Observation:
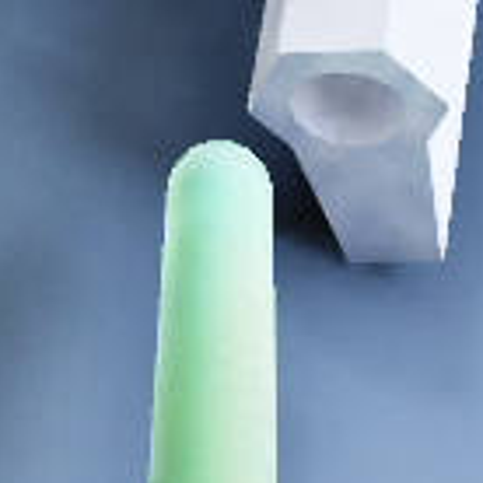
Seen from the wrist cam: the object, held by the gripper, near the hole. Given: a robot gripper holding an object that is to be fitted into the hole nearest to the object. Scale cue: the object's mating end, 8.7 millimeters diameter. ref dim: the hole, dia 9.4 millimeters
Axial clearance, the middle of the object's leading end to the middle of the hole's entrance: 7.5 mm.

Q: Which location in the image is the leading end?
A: (220, 171)
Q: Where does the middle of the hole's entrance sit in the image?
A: (348, 109)
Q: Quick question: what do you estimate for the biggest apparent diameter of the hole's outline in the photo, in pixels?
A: 119
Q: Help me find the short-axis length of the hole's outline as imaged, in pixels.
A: 72
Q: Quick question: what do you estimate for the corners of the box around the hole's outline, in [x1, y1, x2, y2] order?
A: [290, 71, 407, 146]
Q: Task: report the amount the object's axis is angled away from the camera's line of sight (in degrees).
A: 38
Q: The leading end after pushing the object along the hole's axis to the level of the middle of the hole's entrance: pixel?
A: (234, 92)
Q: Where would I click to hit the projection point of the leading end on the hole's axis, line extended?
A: (336, 189)
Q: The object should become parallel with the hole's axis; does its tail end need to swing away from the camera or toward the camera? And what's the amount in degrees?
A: 17 degrees away
